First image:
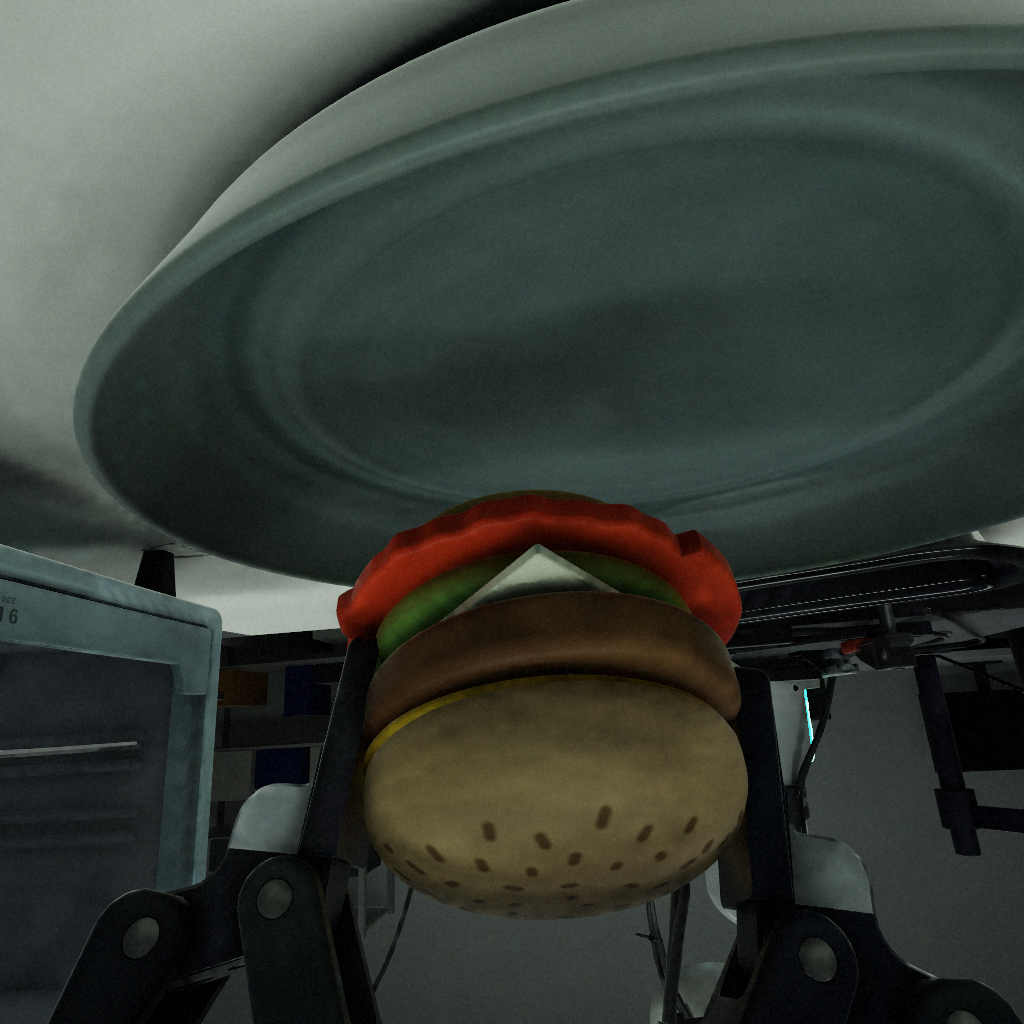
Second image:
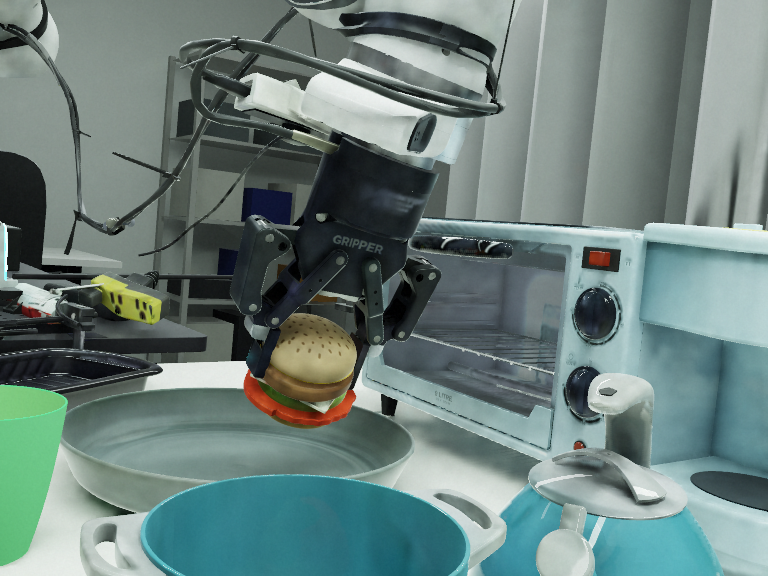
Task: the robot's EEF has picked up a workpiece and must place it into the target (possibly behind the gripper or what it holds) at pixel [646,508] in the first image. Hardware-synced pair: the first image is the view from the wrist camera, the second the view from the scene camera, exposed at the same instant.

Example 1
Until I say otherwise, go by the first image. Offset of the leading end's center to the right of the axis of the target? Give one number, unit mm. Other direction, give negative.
-30.3
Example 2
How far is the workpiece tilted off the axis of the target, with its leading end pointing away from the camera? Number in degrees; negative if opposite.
25
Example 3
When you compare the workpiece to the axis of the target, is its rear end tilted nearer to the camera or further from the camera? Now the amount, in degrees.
Nearer, 25°
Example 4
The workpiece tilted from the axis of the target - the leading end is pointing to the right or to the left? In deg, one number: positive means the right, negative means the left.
-3
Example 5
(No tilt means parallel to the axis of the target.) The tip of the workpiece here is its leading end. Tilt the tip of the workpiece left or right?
Right
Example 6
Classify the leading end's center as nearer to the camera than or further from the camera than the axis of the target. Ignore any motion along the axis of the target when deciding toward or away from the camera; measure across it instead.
Nearer
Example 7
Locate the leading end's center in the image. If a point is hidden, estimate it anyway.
[525, 577]
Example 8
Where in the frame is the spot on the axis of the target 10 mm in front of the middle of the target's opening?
[651, 545]
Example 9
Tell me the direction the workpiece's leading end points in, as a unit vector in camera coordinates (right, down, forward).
[-0.05, -0.74, 0.67]
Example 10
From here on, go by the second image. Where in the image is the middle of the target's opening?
[242, 425]
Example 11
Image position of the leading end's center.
[296, 403]
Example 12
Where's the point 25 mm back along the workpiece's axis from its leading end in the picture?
[304, 375]
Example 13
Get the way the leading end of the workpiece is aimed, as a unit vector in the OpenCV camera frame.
[-0.28, 0.86, 0.44]
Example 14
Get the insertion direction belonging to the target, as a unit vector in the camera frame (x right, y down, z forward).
[-0.09, 0.99, 0.07]
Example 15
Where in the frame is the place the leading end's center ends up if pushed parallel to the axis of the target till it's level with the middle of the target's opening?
[293, 430]
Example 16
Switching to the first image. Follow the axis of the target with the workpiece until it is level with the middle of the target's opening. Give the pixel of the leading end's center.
[520, 493]
